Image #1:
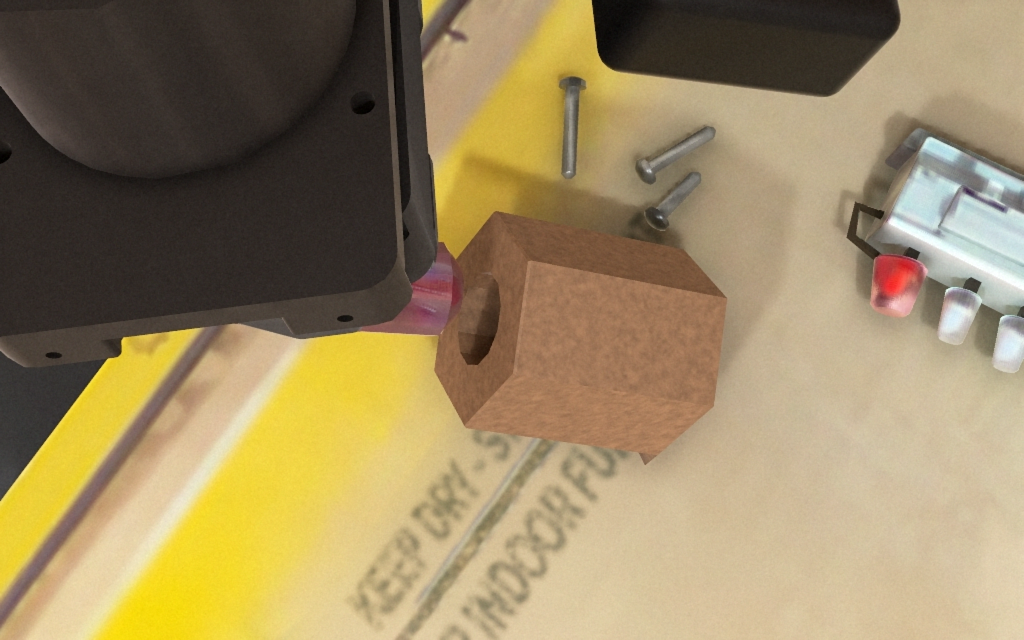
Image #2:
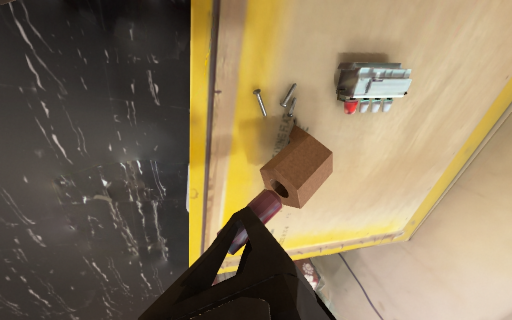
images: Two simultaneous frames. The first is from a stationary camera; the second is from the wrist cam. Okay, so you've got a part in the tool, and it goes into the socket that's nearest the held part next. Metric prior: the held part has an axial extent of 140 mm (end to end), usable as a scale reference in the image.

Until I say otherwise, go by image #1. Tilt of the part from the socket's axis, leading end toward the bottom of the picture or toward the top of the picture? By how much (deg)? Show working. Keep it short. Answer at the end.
Leading end at (455, 290)
10 mm back along its center line: (411, 287)
If it were straight, that would be at (413, 283)
The difference has a component of 4.9 px toward the bottom of the picture
At about 4.61 px/mm, that's 4.9 / 4.61 = 1.1 mm
Its back end leans asin(1.1 / 10) = 6° that way, so its leading end points toward the top of the picture
=> up, 6°
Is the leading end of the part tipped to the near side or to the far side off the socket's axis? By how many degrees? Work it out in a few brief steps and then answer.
Leading end at (455, 290)
10 mm back along its center line: (411, 287)
If it were straight, that would be at (413, 283)
The difference has a component of 1.7 px to the far side
At about 1.75 px/mm, that's 1.7 / 1.75 = 1.0 mm
Its back end leans asin(1.0 / 10) = 6° that way, so its leading end points to the near side
=> near side, 6°
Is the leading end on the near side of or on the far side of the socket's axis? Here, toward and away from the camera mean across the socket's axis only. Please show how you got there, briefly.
Image #1: leading end at (455, 290), socket at (478, 318)
Image #2: leading end at (276, 195), socket at (279, 188)
Let g be the gap along the axis, d the offset away from image #1's camera, and s the offset downward in image #1
s ≈ -5.2 mm
In image #1 it looks 6.1 mm out along the axis: 0.91 g + 0.42 d = 6.1
In image #2 it looks 2.4 mm across the axis (down is positive): -0.87 d + 0.49 s = 2.4
Solving: g = 9.3 mm, d = -5.7 mm
=> near side
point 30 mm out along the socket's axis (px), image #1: (354, 297)
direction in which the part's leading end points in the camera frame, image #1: [0.94, 0.06, 0.34]
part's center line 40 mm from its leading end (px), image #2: (238, 231)
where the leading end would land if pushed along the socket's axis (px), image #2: (283, 188)
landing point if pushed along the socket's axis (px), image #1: (493, 297)
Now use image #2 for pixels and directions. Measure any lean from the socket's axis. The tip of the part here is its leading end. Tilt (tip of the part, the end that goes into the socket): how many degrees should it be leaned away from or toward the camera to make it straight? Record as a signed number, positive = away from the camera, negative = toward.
8°
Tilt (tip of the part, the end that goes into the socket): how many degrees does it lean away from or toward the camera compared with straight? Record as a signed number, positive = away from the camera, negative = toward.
-8°
